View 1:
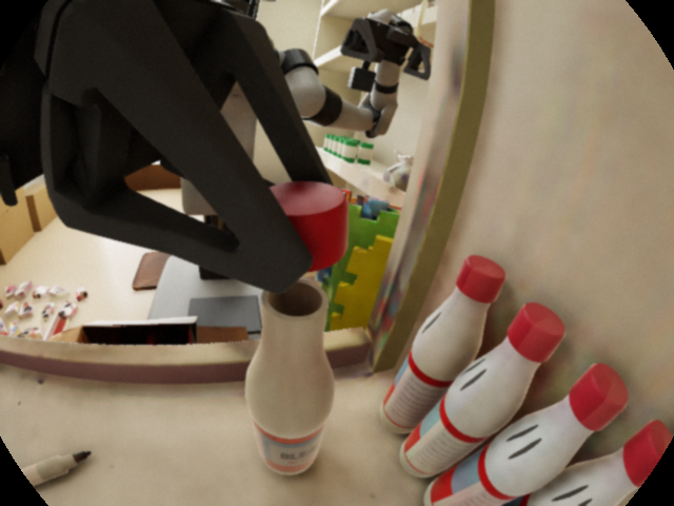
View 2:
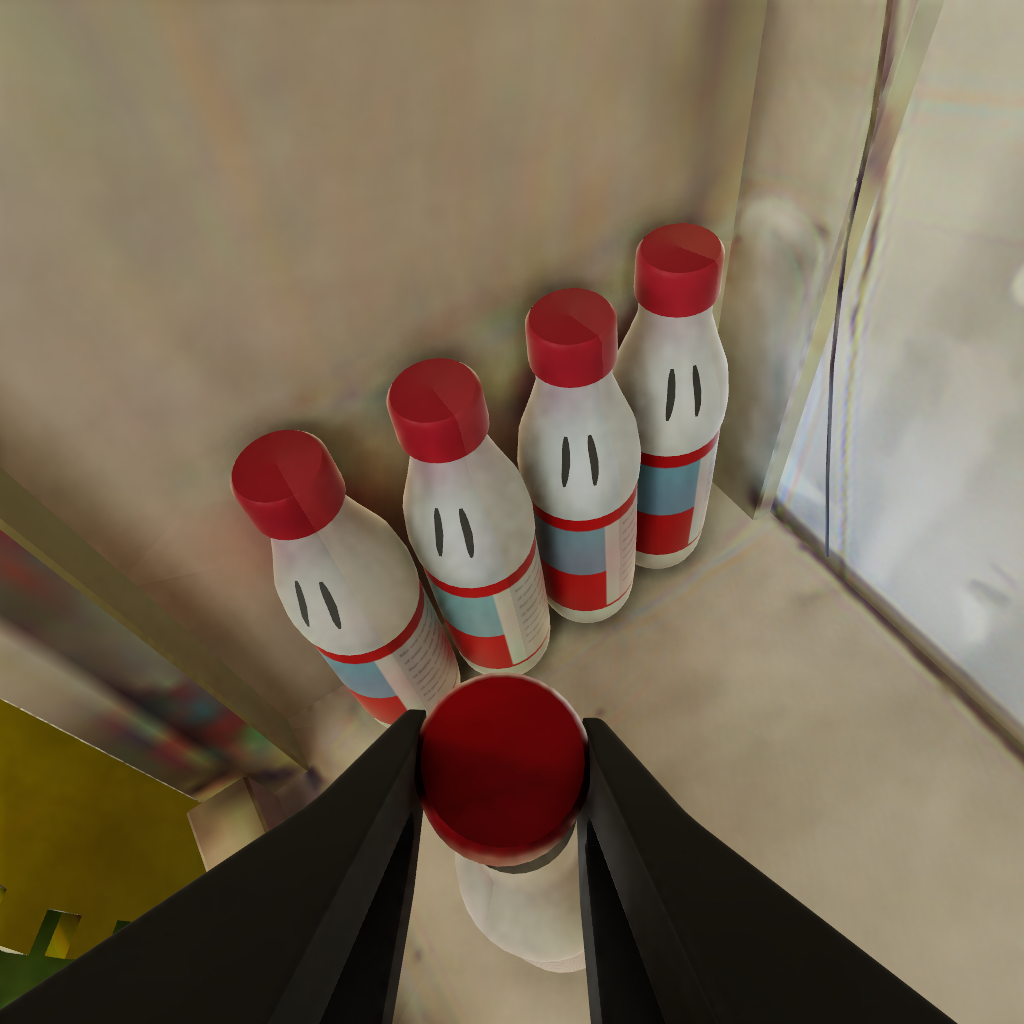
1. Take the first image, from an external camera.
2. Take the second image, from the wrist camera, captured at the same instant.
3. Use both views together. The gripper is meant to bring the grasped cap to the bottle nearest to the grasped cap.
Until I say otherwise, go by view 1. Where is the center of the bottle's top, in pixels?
(295, 297)
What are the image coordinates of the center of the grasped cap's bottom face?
(301, 244)
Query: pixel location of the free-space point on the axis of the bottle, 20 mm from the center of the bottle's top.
(300, 240)
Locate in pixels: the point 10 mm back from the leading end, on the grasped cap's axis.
(300, 211)
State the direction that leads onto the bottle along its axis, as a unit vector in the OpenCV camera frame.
[-0.15, 0.87, 0.47]
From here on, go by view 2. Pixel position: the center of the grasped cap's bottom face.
(502, 775)
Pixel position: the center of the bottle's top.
(516, 806)
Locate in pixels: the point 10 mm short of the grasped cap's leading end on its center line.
(502, 763)
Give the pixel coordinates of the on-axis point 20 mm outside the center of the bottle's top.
(502, 776)
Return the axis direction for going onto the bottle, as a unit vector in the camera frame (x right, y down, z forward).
[0.11, 0.56, 0.82]
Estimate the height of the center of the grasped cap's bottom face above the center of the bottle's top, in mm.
18.8 mm
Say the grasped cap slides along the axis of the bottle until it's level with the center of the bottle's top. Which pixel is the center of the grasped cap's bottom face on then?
(515, 803)
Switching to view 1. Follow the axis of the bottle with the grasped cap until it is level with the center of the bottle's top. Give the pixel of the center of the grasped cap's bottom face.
(296, 297)
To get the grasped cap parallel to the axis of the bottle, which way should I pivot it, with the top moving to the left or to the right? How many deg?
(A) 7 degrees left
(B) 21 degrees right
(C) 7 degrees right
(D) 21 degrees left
C
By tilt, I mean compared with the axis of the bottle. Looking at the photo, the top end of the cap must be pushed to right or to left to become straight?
right
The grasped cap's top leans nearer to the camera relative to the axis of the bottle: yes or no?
yes
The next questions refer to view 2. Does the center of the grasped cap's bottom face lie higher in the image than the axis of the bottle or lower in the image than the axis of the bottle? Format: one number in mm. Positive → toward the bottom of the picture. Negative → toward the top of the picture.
-0.5
